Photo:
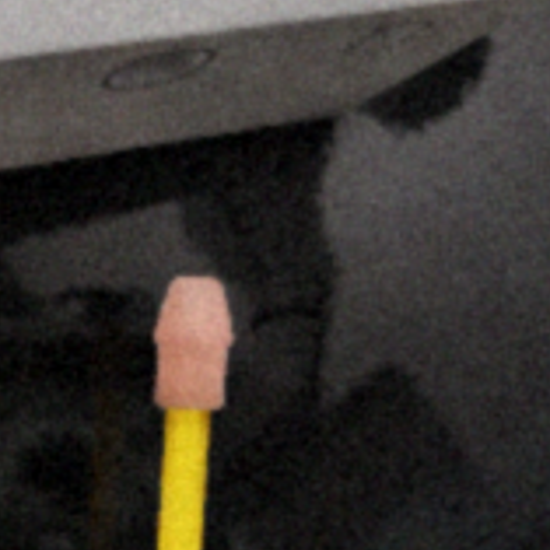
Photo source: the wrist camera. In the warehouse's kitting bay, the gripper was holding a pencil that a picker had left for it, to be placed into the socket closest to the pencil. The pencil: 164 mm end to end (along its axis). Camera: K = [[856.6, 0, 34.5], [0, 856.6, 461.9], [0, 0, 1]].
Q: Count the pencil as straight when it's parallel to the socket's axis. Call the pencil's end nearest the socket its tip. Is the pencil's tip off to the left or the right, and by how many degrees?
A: The right, 15.1°

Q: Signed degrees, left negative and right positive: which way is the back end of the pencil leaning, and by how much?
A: -15.1°

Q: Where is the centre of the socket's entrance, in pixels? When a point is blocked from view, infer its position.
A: [158, 70]

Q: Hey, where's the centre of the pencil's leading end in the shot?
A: [196, 278]

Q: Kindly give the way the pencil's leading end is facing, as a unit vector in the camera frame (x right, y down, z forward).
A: [0.04, -0.99, -0.16]

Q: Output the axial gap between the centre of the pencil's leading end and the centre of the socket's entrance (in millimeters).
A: 35 mm

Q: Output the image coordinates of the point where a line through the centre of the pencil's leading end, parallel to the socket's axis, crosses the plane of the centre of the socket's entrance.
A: [155, 70]

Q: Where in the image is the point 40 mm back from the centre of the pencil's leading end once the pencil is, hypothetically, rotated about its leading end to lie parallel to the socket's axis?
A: [241, 500]
